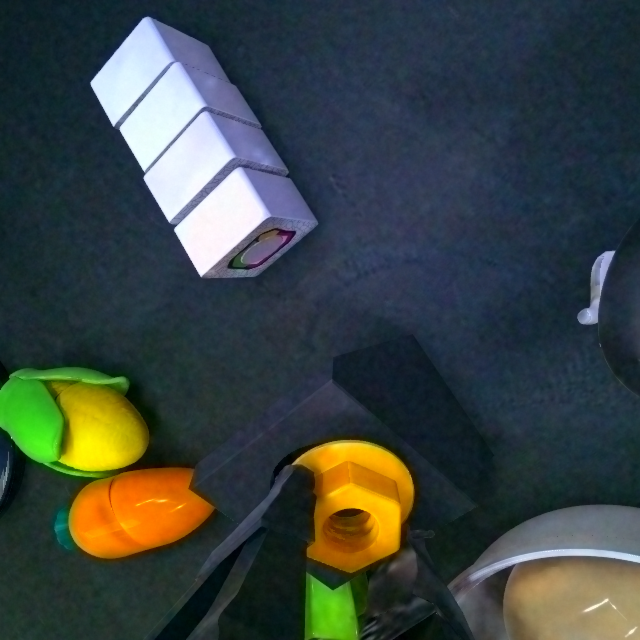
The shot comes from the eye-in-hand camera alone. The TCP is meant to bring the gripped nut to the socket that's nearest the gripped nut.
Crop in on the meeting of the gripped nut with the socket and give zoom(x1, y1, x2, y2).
zoom(180, 230, 520, 570)
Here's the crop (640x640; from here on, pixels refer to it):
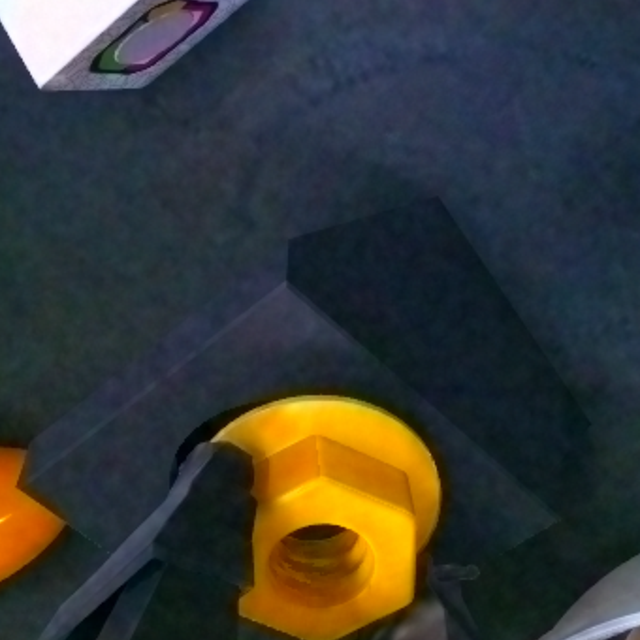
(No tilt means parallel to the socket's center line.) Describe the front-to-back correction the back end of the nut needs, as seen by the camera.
Leaning away from the camera
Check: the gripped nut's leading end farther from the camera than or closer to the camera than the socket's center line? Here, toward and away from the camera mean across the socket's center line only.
closer
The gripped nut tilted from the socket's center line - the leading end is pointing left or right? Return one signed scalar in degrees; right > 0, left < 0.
-5
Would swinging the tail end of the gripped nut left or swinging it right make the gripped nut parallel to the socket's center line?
left
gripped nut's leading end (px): (313, 500)
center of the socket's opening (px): (286, 489)
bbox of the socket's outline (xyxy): [169, 400, 403, 570]
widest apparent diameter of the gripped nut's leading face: 253 px
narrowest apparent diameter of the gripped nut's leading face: 201 px
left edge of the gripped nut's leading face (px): (186, 502)
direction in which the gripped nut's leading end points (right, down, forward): [-0.04, -0.41, 0.91]
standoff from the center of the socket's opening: 17.1 mm
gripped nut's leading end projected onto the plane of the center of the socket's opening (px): (315, 414)
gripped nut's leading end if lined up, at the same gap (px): (282, 578)
